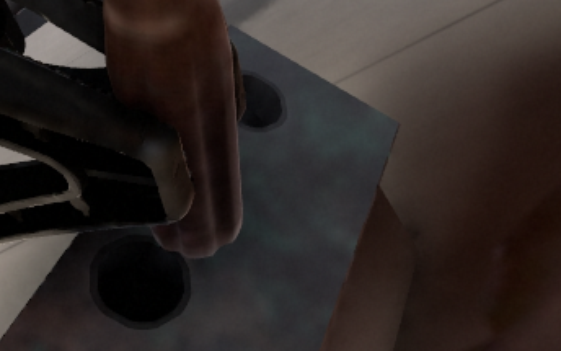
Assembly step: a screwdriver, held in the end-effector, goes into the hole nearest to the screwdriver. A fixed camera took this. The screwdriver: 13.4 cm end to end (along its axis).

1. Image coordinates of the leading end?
(197, 226)
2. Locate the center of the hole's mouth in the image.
(141, 280)
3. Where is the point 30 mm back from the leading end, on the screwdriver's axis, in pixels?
(174, 84)
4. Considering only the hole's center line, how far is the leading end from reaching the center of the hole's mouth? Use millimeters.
15.6 mm
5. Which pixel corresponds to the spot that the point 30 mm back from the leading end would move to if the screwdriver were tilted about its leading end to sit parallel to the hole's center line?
(264, 102)
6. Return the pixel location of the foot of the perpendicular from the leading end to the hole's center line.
(161, 236)
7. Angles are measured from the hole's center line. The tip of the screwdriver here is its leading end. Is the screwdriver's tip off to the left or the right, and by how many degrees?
The right, 20.0°
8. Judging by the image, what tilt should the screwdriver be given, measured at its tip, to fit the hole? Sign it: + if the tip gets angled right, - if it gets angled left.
-20.0°
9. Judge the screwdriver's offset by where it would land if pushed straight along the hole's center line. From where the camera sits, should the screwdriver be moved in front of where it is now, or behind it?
in front
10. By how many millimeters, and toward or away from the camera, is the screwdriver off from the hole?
4.5 mm away from the camera.
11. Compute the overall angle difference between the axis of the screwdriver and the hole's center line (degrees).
20.5°
